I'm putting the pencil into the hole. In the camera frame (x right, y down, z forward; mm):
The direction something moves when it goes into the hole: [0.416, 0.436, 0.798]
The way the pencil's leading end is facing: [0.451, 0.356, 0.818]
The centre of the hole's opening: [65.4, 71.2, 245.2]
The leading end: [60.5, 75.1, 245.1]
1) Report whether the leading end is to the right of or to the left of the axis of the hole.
left
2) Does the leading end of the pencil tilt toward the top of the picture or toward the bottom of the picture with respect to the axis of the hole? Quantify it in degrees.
5° up
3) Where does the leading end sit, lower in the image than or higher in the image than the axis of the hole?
lower
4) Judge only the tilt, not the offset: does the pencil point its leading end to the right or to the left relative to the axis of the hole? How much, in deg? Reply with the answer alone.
2° right
